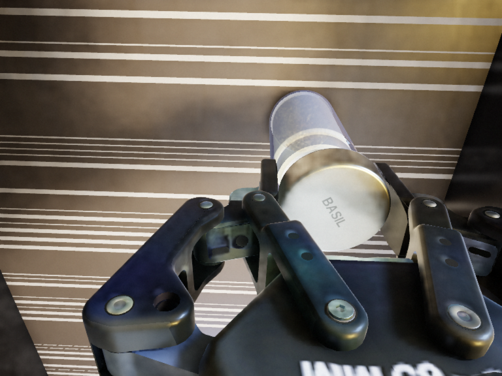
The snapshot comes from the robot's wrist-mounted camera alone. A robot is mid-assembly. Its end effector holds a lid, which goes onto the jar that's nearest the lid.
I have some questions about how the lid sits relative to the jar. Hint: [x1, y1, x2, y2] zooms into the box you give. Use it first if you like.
[240, 80, 420, 260]
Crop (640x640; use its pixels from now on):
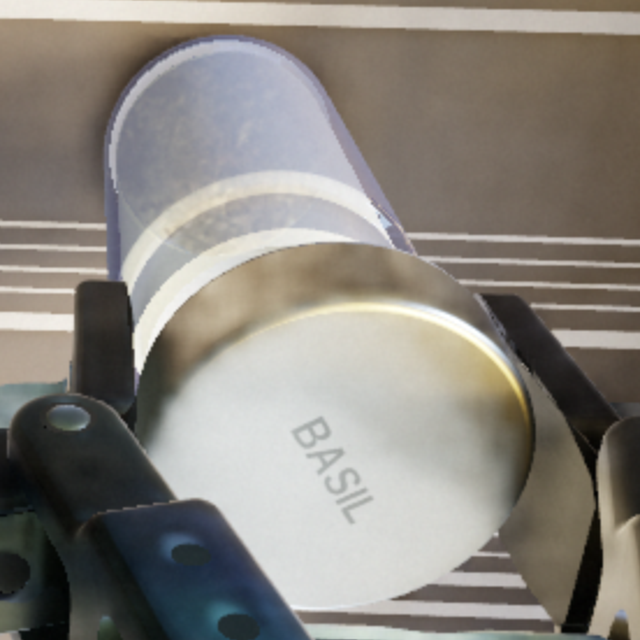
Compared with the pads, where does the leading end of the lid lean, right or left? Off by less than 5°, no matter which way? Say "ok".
ok
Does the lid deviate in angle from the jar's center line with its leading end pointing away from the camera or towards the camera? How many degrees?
Towards, 4°
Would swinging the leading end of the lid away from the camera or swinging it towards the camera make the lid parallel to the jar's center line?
Away
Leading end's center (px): [316, 402]
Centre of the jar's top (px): [267, 328]
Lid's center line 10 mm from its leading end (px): [330, 451]
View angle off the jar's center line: 28°
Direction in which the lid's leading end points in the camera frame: [0.02, -0.55, 0.83]
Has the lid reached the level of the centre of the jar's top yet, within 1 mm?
No
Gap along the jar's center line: 21.3 mm
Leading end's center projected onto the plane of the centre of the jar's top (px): [291, 323]
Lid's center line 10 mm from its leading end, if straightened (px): [330, 446]
